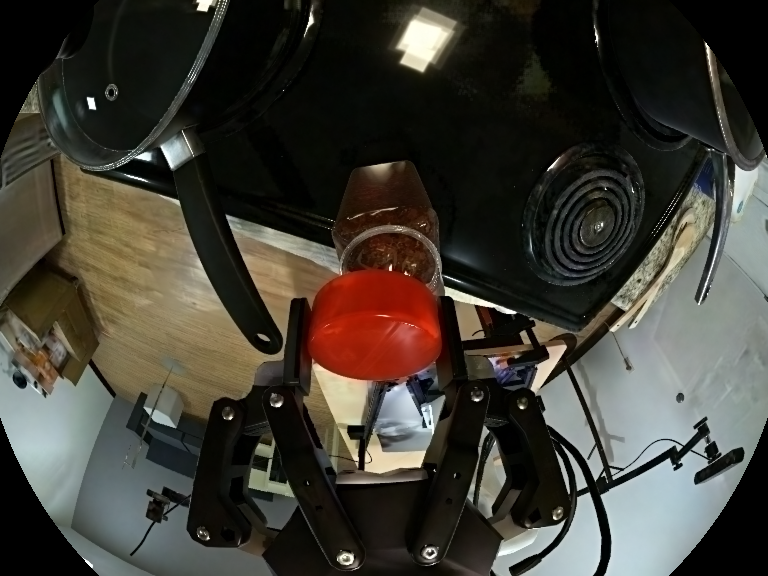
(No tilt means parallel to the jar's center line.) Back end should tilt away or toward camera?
toward

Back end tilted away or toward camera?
away

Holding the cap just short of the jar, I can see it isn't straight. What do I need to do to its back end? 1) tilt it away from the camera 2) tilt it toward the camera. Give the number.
2

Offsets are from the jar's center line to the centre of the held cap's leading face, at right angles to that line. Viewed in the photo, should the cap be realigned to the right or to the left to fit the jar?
Right

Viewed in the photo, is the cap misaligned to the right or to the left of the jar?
Left

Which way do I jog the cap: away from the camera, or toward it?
toward

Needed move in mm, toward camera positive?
2 mm
